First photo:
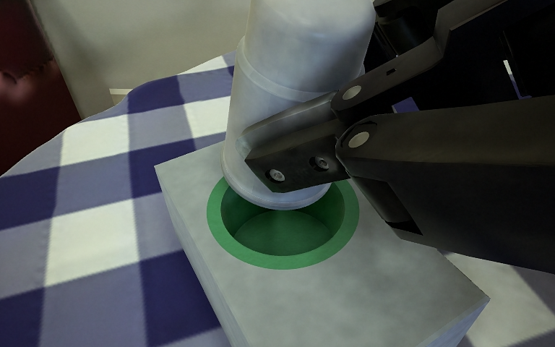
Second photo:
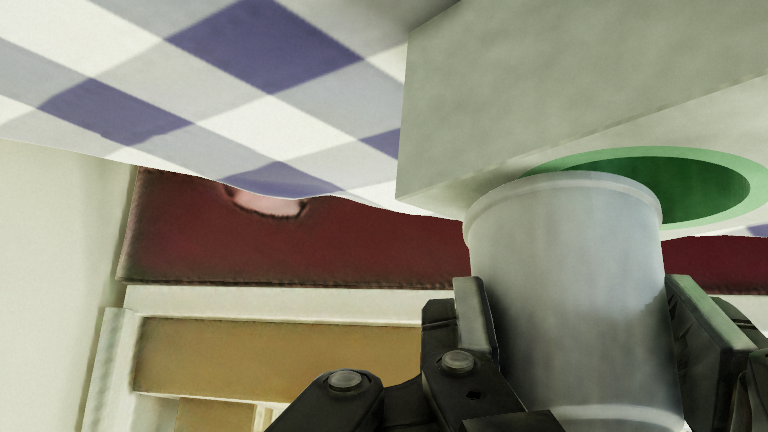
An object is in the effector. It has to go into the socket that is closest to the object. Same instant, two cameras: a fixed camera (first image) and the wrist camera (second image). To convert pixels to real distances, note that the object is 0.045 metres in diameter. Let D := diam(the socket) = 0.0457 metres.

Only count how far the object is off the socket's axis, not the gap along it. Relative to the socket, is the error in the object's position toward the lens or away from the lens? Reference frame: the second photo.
Away from the lens
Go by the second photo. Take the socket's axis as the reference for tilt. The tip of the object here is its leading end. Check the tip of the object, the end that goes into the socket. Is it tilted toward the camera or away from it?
Away from it
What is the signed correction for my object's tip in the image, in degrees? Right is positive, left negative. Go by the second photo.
6.6°
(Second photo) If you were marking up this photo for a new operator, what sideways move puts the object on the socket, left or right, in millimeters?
Right, 17.1 mm
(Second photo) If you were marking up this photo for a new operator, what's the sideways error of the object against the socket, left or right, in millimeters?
Left, 17.1 mm
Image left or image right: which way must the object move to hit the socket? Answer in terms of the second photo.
Image right
